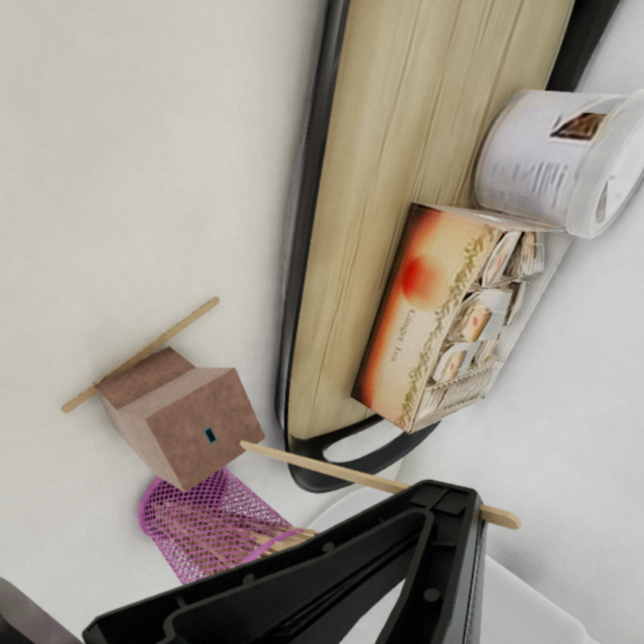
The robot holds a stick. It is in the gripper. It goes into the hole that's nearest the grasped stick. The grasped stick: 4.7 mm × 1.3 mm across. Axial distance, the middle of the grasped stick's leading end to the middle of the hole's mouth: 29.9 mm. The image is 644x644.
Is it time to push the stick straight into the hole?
No. Twist the stick 16° clockwise, as seen from its back end. Then guide it straight in.
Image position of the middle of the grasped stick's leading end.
(242, 444)
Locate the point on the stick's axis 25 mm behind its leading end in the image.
(278, 455)
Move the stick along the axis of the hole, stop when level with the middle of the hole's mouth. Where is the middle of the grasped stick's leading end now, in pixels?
(209, 435)
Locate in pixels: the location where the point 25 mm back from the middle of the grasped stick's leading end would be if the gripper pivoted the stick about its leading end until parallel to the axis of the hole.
(277, 455)
